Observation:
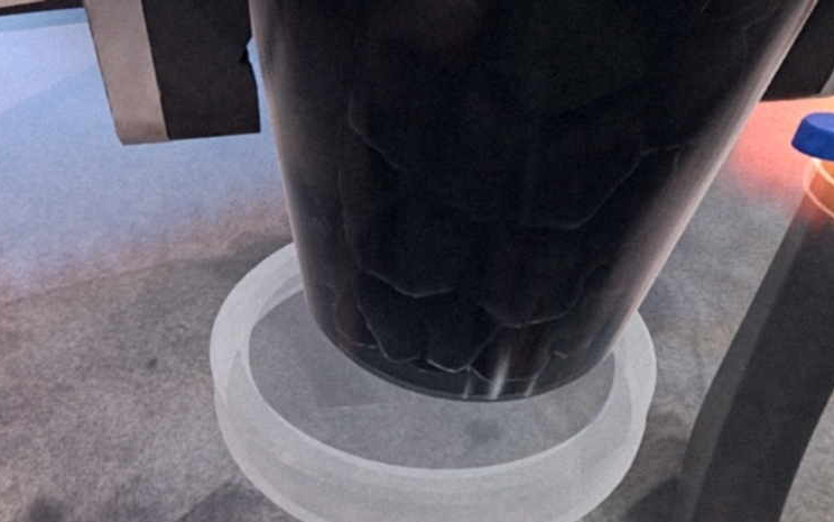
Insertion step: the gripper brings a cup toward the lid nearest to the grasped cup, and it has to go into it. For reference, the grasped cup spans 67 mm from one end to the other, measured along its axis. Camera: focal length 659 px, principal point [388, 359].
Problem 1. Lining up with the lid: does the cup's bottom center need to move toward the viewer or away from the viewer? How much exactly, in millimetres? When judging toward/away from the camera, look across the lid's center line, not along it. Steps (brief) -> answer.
Bottom at [462, 287], lid at [431, 320]
Gap along the axis ≈ 2.9 mm
Pushed straight in, it lands at [460, 301]
Its miss has a component of 21.2 px away from the viewer
Scale that way ≈ 3.74 px/mm
Offset = 21.2 / 3.74 = 5.7 mm
Final answer: Toward, 5.7 mm
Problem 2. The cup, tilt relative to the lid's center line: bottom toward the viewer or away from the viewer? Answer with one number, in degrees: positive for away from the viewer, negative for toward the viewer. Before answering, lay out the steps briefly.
Bottom at [462, 287]
30 mm back along its center line: [491, 106]
If it were straight, that would be at [481, 99]
The difference has a component of 5.4 px toward the viewer
At about 2.81 px/mm, that's 5.4 / 2.81 = 1.9 mm
Its rear end leans asin(1.9 / 30) = 4° that way, so its bottom points away from the viewer
Final answer: 4
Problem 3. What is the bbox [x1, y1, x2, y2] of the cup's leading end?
[304, 201, 620, 406]
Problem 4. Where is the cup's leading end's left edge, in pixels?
[307, 270]
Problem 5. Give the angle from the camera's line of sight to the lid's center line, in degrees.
52 deg
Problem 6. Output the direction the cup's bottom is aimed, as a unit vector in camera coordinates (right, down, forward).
[-0.05, 0.70, 0.71]
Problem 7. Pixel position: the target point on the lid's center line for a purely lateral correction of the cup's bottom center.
[432, 306]
